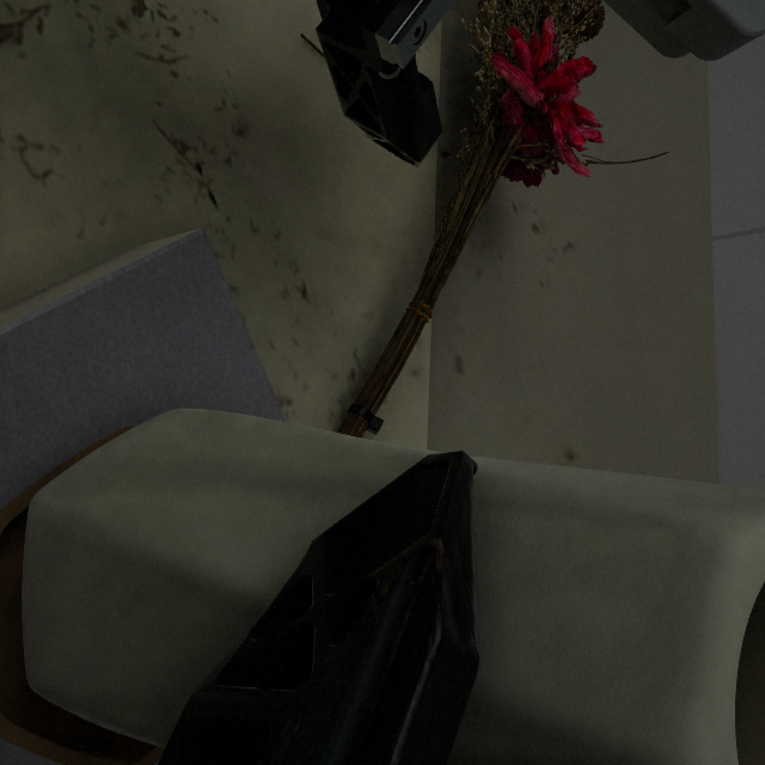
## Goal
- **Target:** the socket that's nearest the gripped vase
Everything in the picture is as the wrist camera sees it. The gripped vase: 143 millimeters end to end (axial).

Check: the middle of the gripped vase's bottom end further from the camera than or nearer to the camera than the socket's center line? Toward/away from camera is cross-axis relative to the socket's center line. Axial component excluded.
nearer
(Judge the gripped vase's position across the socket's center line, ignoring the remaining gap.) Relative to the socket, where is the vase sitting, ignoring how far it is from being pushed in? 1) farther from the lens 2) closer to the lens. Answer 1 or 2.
2
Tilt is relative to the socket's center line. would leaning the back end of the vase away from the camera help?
yes
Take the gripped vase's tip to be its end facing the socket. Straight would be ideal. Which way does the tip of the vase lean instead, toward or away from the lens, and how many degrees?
Away from the lens, 10°
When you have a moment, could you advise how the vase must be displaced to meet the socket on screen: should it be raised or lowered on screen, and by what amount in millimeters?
Lowered, 6.7 mm
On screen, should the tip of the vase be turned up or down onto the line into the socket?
down
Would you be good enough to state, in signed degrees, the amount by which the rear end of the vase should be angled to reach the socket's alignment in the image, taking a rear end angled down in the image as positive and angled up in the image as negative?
-3°
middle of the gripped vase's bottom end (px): (172, 574)
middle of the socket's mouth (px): (133, 599)
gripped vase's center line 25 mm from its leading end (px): (230, 585)
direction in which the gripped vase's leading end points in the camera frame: [-0.66, 0.07, 0.75]
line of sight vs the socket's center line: 37°
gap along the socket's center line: 19.3 mm
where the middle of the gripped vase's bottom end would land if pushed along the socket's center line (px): (121, 570)
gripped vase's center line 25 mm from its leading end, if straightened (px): (248, 579)
